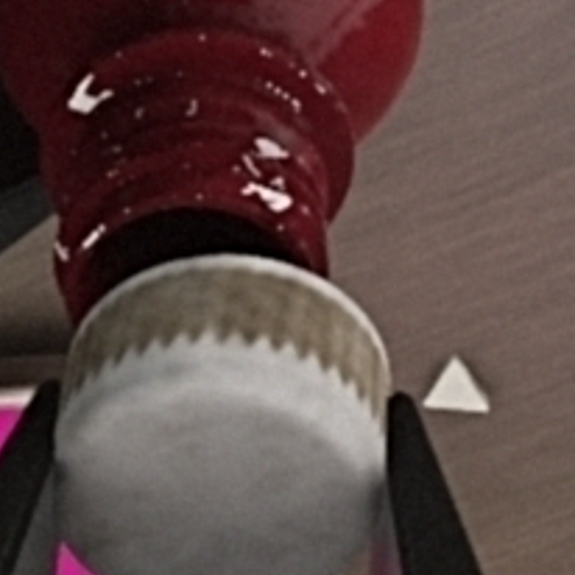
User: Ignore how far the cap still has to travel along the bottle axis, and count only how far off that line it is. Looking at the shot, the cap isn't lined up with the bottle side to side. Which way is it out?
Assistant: Right

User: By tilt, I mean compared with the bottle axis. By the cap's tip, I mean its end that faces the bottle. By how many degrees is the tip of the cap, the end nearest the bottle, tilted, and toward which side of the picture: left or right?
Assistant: 3° to the right

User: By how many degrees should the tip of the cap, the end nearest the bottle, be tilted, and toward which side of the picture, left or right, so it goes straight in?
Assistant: 3° to the left

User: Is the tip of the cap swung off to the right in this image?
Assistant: Yes.

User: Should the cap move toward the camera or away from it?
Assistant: toward
